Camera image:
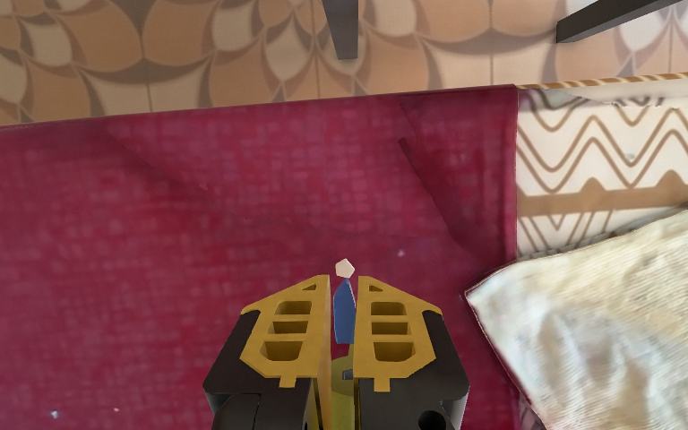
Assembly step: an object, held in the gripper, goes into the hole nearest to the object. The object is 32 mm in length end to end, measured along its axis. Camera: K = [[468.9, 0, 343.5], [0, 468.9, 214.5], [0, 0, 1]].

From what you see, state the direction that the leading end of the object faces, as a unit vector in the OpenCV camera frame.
[0.03, 0.83, 0.55]

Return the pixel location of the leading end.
(346, 341)

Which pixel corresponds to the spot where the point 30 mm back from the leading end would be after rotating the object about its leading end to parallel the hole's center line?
(344, 268)

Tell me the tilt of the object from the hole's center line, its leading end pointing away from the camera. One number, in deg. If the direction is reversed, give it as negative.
23

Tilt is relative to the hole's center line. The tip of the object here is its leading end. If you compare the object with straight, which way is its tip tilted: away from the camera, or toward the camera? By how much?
Away from the camera, 23 degrees

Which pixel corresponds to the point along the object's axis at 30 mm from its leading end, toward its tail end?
(344, 284)

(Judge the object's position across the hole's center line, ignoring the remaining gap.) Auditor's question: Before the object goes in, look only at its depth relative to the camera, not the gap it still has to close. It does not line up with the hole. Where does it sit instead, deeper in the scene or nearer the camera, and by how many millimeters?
Nearer the camera, 5.7 mm

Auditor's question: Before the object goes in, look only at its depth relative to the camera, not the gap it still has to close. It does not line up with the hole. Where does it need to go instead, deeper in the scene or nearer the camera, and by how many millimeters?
Deeper in the scene, 5.7 mm

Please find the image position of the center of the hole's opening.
(359, 373)

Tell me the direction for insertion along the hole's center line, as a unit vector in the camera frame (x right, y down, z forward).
[0.02, 0.98, 0.18]

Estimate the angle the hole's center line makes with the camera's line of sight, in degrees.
61°

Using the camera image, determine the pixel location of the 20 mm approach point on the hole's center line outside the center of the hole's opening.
(358, 328)

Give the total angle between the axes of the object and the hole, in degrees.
23°
